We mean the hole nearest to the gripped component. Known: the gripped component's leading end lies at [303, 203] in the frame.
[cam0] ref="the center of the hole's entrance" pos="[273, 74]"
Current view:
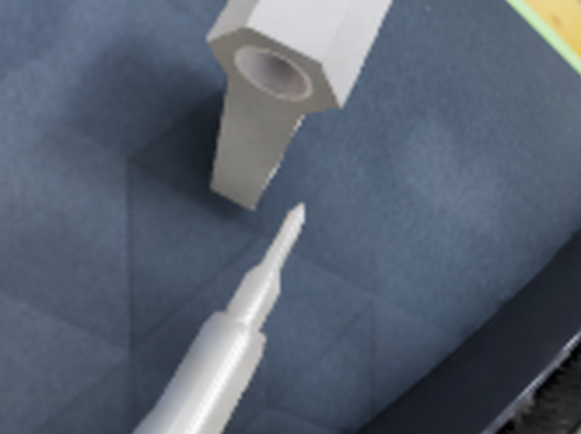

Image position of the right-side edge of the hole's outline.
[306, 91]
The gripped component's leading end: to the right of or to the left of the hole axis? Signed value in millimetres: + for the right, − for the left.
+9
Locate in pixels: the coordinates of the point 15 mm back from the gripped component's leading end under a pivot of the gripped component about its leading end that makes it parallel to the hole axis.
[242, 324]
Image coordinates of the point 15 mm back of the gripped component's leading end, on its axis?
[241, 323]
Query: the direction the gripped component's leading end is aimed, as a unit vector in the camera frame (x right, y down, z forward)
[0.47, -0.78, 0.41]
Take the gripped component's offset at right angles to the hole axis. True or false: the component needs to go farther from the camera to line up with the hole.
False
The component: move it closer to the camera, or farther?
Closer
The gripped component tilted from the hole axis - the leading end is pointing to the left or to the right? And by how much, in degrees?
1° right
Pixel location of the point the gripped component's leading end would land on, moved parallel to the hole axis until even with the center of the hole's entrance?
[336, 133]
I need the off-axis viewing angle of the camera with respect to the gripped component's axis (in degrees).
71
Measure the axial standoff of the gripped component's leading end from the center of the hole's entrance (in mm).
9
